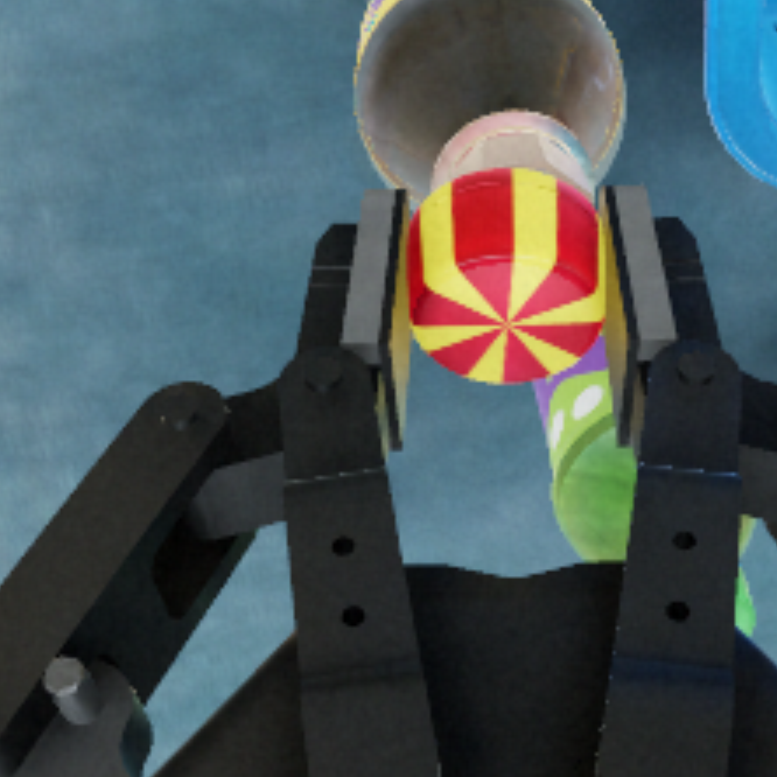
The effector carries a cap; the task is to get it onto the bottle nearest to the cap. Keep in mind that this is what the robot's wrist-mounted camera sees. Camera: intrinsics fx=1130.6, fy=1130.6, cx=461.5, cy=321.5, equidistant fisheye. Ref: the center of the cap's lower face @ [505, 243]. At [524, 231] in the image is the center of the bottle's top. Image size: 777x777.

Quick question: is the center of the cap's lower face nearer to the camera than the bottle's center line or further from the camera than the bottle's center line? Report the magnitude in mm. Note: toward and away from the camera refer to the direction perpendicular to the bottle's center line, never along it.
3 mm nearer

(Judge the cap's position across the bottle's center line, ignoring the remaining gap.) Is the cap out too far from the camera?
No

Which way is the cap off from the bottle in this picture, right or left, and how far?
Left, 3 mm

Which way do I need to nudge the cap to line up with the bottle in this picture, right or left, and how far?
Right, 3 mm

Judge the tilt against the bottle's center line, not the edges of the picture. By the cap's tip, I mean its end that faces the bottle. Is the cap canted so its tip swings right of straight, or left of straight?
Right

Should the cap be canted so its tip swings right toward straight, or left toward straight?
Left

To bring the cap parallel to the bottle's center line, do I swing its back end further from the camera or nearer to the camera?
nearer

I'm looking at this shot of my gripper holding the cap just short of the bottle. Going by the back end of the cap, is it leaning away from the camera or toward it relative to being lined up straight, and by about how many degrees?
Away from the camera, 17°

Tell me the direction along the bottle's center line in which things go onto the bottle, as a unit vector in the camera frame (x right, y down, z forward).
[-0.05, -0.48, 0.88]

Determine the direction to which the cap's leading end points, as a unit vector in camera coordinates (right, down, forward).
[0.01, -0.73, 0.69]

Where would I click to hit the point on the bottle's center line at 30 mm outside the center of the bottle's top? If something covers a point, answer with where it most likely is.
[544, 315]

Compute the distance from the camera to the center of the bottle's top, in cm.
19.1 cm

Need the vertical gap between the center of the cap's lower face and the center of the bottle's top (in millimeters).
9

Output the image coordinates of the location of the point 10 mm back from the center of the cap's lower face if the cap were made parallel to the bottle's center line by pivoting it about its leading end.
[511, 270]

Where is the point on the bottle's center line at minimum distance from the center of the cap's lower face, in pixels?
[529, 255]

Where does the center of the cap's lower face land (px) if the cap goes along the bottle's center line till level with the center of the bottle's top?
[501, 220]
